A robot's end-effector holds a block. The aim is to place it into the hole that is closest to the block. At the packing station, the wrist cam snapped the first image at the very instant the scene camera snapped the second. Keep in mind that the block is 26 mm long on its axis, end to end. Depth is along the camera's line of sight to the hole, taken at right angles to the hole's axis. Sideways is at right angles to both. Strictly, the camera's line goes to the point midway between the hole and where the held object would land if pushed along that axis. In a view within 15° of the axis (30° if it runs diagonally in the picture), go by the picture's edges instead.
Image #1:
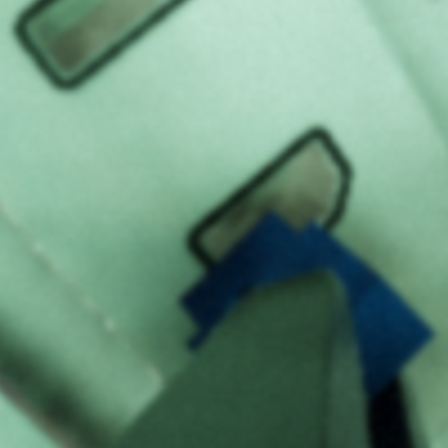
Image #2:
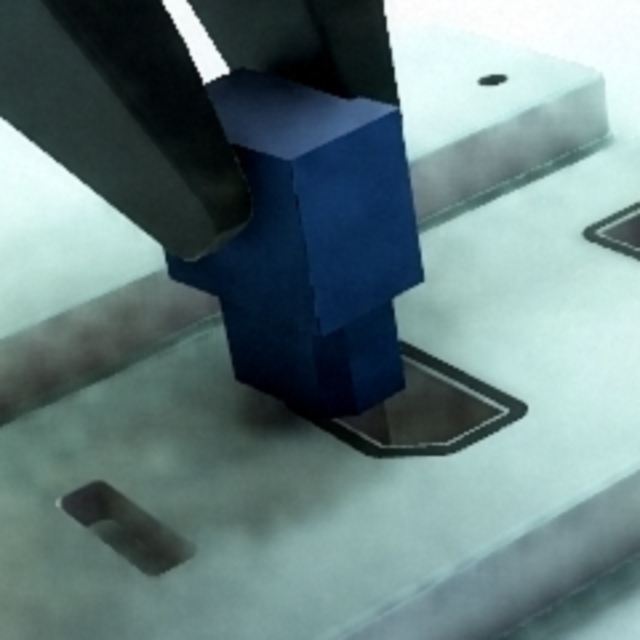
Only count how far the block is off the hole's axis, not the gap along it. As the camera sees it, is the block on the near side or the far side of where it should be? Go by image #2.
the far side

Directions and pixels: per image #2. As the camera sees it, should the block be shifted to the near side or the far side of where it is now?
the near side
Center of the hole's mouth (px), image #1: x=278, y=216
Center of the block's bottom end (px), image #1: x=242, y=272
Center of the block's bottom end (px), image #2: x=312, y=380
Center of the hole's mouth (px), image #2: x=391, y=398
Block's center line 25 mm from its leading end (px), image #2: x=266, y=123
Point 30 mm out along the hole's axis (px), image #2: x=340, y=79
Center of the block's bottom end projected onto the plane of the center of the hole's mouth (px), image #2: x=312, y=382
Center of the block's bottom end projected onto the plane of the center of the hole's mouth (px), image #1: x=241, y=271
